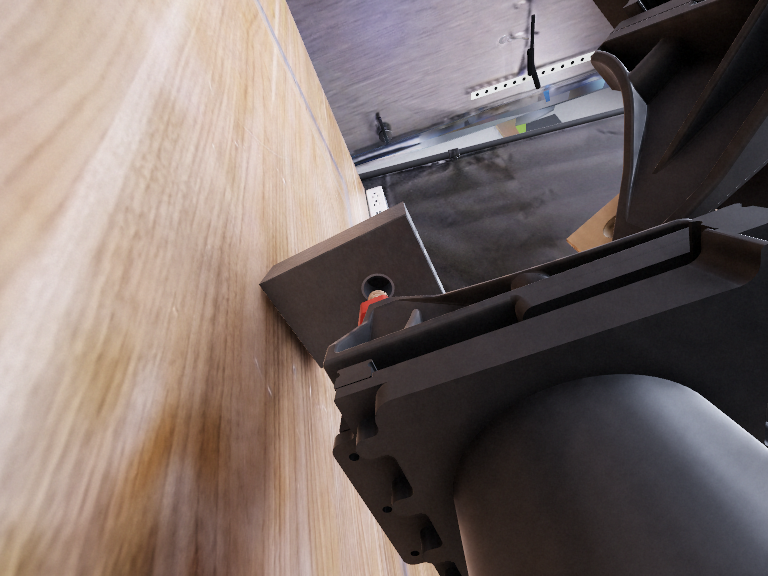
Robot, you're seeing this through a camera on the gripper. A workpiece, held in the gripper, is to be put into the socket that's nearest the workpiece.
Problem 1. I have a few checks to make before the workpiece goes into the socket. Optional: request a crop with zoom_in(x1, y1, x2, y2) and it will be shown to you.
zoom_in(310, 240, 410, 340)
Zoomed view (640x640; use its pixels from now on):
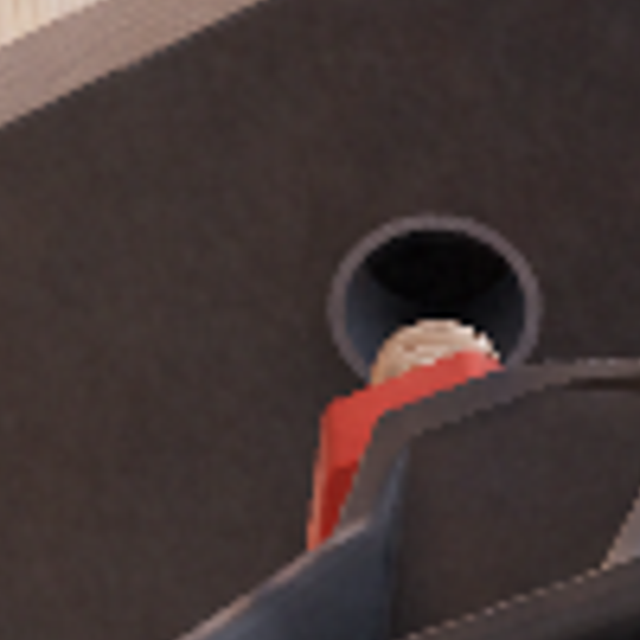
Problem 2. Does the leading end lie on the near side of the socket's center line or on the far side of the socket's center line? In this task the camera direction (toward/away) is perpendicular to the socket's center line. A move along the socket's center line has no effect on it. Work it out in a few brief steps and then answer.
Leading end at (435, 375), socket at (434, 311)
Gap along the axis ≈ 6.9 mm
Pushed straight in, it lands at (436, 341)
Its miss has a component of 29.5 px to the far side
Scale that way ≈ 9.12 px/mm
Offset = 29.5 / 9.12 = 3.2 mm
=> Far side
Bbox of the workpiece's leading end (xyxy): [371, 316, 498, 432]
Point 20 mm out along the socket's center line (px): (431, 413)
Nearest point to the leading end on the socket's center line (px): (433, 345)
